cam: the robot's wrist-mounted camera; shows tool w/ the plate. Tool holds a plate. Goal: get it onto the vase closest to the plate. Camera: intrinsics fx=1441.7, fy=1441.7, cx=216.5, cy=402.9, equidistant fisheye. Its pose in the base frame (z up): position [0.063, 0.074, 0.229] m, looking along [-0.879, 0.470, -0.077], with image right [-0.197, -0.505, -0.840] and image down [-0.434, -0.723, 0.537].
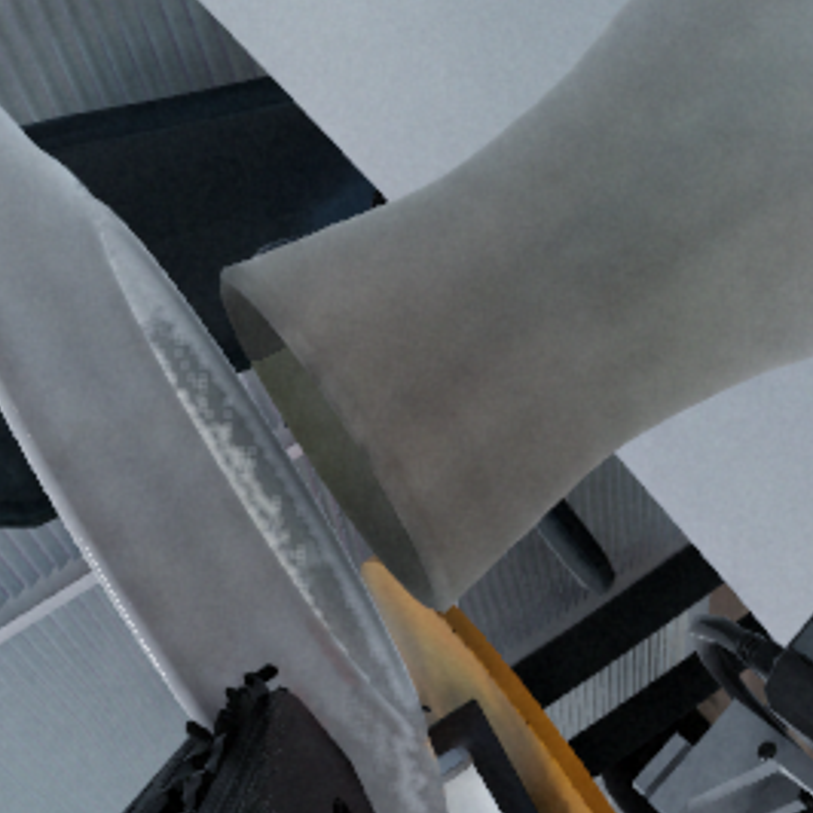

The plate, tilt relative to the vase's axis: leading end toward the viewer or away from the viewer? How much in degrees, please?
toward, 10.5°
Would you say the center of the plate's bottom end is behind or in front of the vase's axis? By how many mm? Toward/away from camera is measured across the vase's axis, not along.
Can't tell exactly from this view: somewhere between 2 mm in front and 13 mm behind. A closer look or another angle would help.
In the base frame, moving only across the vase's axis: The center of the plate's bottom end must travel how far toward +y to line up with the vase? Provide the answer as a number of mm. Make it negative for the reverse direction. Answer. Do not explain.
-3
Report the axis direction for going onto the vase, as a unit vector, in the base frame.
[0.00, 0.00, -1.00]
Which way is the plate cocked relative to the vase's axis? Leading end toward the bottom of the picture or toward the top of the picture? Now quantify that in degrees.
down, 1.1°
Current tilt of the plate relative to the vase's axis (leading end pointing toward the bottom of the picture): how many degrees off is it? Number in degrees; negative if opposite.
1.1
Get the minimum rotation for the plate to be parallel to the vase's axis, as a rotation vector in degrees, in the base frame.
[5, 9, 0]
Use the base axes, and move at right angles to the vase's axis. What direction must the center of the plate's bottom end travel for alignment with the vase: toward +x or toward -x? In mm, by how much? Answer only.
0 mm
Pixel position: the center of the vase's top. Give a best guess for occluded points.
(327, 445)
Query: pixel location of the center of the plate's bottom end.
(264, 464)
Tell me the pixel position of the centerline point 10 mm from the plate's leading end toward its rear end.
(206, 500)
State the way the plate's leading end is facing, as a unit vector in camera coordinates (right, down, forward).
[0.84, -0.53, -0.11]
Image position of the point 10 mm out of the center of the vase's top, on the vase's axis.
(269, 482)
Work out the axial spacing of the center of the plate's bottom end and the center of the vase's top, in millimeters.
9 mm
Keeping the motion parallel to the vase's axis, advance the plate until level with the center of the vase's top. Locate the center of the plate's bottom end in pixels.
(316, 430)
